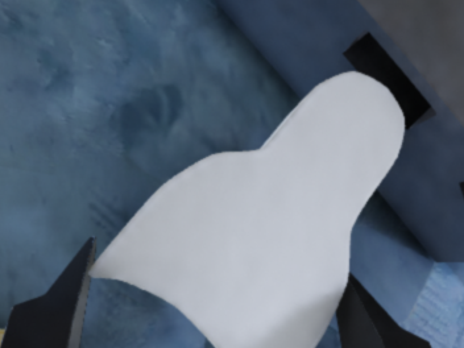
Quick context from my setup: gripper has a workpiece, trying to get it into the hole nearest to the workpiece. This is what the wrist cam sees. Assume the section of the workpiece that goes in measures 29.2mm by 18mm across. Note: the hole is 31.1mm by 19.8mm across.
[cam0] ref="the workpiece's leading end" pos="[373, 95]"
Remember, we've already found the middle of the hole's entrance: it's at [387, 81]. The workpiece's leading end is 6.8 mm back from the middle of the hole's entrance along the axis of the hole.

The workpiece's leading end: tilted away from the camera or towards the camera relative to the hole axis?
away
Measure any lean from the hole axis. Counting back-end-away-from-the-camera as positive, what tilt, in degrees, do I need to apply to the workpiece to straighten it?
2 degrees
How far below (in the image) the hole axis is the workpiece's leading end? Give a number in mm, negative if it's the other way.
0
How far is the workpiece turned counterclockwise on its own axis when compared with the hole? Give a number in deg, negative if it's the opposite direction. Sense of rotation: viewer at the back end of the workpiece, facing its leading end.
0
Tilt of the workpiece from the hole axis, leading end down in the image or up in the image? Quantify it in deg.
up, 8 degrees
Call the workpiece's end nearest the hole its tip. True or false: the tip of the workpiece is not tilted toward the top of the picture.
False
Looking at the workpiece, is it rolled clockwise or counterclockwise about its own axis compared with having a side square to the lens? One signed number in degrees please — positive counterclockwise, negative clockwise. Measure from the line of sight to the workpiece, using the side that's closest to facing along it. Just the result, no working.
-7
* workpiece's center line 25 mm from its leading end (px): [322, 158]
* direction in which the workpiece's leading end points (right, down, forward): [0.63, -0.72, 0.30]
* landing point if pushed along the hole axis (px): [388, 82]
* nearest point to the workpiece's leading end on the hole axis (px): [372, 95]
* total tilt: 9 degrees
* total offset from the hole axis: 0 mm
